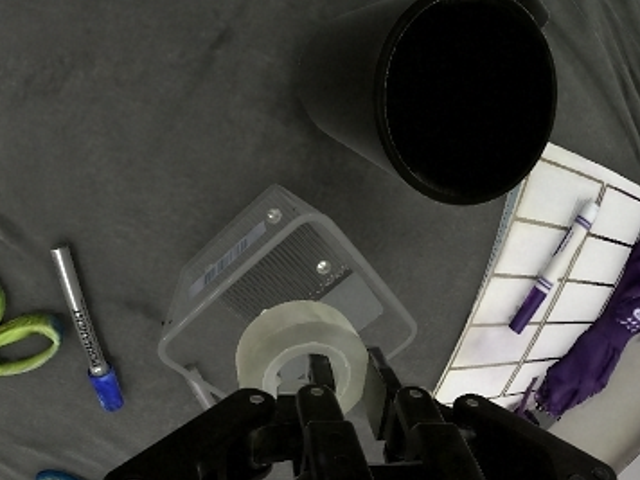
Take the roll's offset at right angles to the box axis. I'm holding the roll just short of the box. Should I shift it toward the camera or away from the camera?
I should shift it away from the camera.

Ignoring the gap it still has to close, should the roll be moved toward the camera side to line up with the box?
No

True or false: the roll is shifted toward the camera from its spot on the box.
True

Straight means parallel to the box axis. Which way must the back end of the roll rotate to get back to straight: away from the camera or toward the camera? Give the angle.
Away from the camera, 10°

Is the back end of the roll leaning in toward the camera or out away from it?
toward

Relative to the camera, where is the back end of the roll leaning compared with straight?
Toward the camera
